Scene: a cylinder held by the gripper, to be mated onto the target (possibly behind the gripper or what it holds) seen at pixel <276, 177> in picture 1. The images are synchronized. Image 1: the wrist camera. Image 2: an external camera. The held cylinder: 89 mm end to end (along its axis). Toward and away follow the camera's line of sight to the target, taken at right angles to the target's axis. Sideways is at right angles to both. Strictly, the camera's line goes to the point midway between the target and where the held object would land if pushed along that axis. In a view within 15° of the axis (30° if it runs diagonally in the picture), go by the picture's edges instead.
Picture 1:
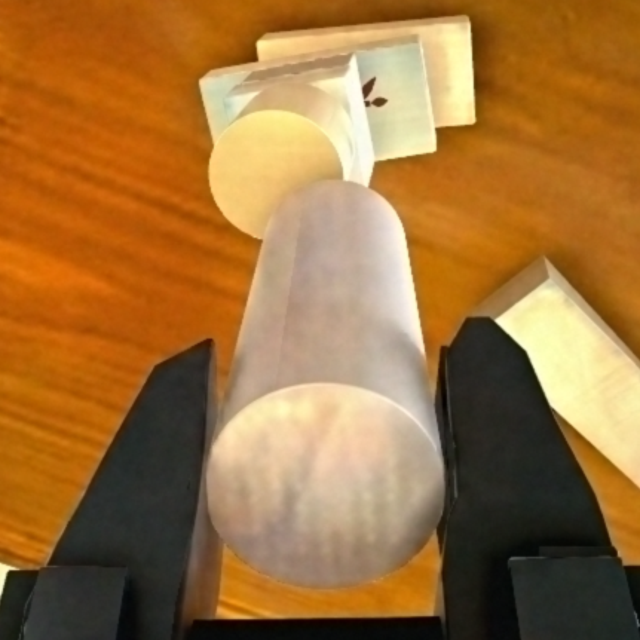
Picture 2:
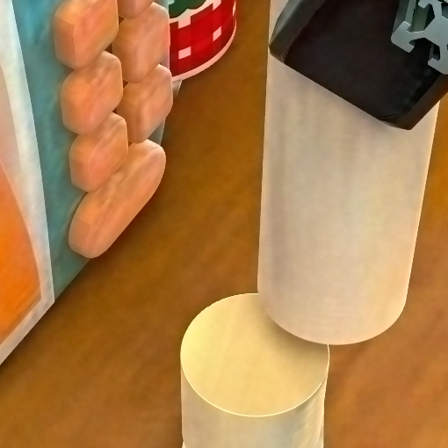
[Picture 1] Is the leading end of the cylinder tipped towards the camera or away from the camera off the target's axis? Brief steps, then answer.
If it were straight, the cylinder would be seen about 22° from end-on
It's seen about 20° from end-on
Its back end leans 22 - 20 = 2° towards the camera, so its leading end points away from the camera
Answer: away
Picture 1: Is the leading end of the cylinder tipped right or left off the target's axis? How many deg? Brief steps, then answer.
Leading end at (334, 247)
50 mm back along its center line: (330, 352)
If it were straight, that would be at (304, 357)
The difference has a component of 22.1 px right
At about 6.21 px/mm, that's 22.1 / 6.21 = 3.6 mm
Its back end leans asin(3.6 / 50) = 4° that way, so its leading end points left
Answer: left, 4 deg
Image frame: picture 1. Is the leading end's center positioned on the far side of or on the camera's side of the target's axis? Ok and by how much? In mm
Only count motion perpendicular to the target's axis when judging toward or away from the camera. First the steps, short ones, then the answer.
Picture 1: leading end at (334, 247), target at (276, 177)
Picture 2: leading end at (332, 288), target at (255, 352)
Let g be the gap along the axis, d the offset away from picture 1's camera, and s the offset to the right in picture 1
s ≈ 16.9 mm
In picture 1 it looks 6.9 mm out along the axis: 0.33 g + 0.94 d - 0.12 s = 6.9
In picture 2 it looks 13.6 mm out along the axis: 0.56 g - 0.43 d + 0.71 s = 13.6
Solving: g = 8.0 mm, d = 6.7 mm
Answer: far side, 6.7 mm
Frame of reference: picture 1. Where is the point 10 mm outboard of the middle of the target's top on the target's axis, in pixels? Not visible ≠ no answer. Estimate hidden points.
(268, 192)
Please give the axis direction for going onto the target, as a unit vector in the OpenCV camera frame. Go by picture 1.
[0.09, -0.36, 0.93]
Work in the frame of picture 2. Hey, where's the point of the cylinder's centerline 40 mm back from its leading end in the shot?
(348, 139)
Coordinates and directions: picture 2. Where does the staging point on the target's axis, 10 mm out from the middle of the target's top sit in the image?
(257, 323)
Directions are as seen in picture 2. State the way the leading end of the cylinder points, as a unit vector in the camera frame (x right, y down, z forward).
[-0.12, 0.64, 0.76]
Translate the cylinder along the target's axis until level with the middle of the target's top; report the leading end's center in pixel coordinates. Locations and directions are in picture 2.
(329, 311)
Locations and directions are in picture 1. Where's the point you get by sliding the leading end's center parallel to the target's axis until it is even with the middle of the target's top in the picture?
(338, 234)
